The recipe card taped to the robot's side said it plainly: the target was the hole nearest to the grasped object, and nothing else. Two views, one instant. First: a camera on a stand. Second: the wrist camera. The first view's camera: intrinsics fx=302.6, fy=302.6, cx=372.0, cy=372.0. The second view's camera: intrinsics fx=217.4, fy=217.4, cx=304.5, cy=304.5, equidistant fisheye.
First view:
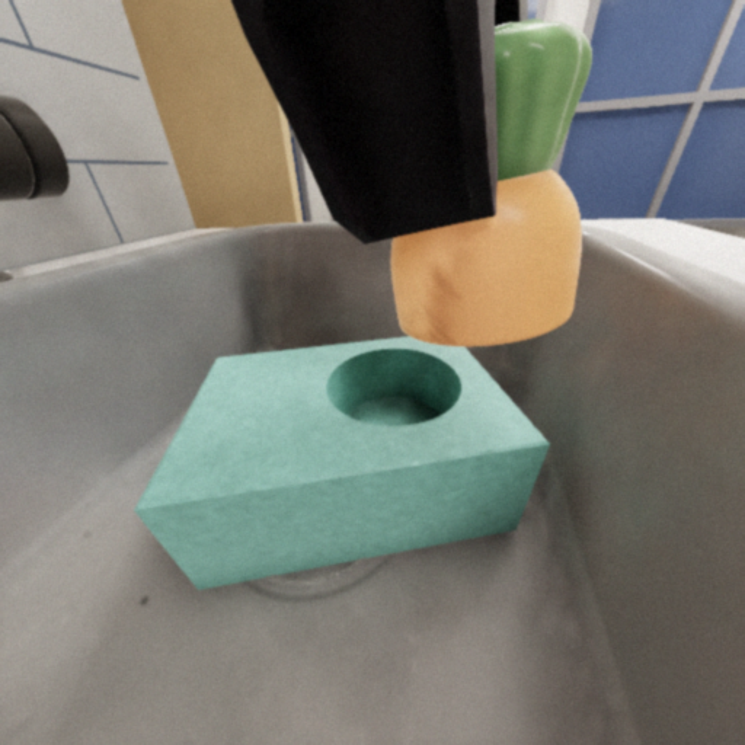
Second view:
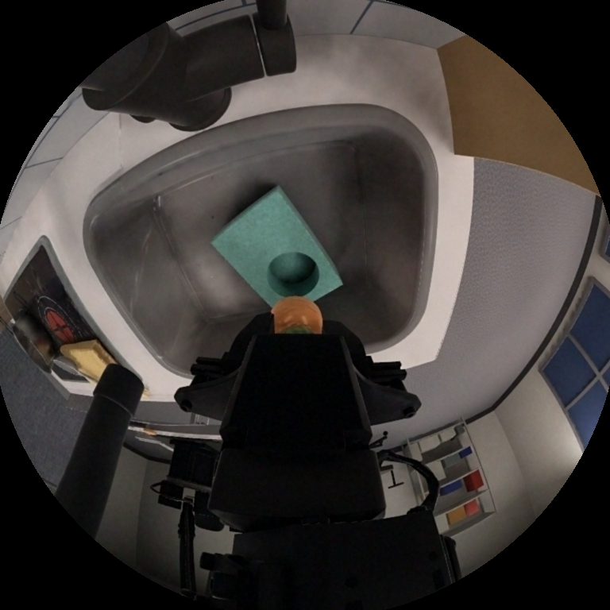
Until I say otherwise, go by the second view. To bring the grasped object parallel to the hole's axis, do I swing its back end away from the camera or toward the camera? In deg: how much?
Away, 9 degrees
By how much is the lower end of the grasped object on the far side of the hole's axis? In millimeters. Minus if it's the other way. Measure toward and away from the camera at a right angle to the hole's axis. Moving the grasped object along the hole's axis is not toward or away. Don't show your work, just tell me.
+22
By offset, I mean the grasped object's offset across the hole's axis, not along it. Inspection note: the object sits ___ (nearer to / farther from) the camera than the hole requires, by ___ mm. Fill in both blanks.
Farther from, 22 mm
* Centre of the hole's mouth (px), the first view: (392, 380)
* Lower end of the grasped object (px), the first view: (477, 312)
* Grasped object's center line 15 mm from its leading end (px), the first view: (476, 245)
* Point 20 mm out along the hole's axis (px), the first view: (392, 319)
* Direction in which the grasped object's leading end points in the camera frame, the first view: [0.19, 0.85, 0.48]
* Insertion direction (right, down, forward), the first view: [0.04, 0.84, 0.55]
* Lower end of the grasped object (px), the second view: (295, 318)
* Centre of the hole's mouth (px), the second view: (292, 276)
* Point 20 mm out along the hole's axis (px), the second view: (293, 290)
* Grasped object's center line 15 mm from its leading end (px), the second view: (296, 330)
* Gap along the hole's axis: 25 mm
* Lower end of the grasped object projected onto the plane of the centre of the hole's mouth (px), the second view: (294, 299)
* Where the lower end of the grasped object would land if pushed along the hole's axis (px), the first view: (464, 395)
